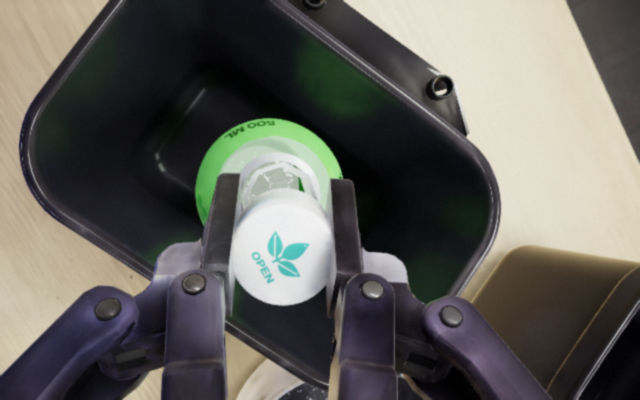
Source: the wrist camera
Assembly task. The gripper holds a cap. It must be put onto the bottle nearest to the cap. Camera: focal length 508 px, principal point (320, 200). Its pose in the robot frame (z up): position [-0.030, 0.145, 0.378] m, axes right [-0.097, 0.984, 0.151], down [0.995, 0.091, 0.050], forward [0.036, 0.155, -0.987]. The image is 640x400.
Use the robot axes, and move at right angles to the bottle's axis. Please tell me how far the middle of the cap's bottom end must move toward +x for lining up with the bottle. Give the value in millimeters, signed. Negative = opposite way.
-11
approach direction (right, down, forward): [-0.15, -0.05, 0.99]
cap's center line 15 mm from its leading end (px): (283, 249)
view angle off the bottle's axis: 5°
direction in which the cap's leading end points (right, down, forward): [-0.07, -0.23, 0.97]

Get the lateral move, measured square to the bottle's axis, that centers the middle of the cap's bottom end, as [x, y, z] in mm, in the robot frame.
[-10.5, -1.3, 0.0]

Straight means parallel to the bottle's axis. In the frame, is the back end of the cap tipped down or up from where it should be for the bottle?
down

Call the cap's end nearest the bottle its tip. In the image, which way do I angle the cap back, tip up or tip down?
Tip down

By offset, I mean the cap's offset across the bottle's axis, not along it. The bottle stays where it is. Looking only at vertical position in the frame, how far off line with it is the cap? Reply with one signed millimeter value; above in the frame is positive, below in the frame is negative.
-11 mm

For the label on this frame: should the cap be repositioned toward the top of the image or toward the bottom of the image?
Top
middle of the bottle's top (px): (280, 199)
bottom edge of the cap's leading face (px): (284, 278)

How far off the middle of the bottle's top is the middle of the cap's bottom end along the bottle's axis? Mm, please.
Unclear when looking along the axis: about 0 to 12 mm. A look from the side would settle it.
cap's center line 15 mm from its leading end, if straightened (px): (288, 240)

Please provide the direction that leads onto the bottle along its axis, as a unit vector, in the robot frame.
[0.00, 0.00, -1.00]
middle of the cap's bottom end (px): (283, 234)
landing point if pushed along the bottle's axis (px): (281, 231)
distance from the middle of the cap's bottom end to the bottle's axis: 11 mm
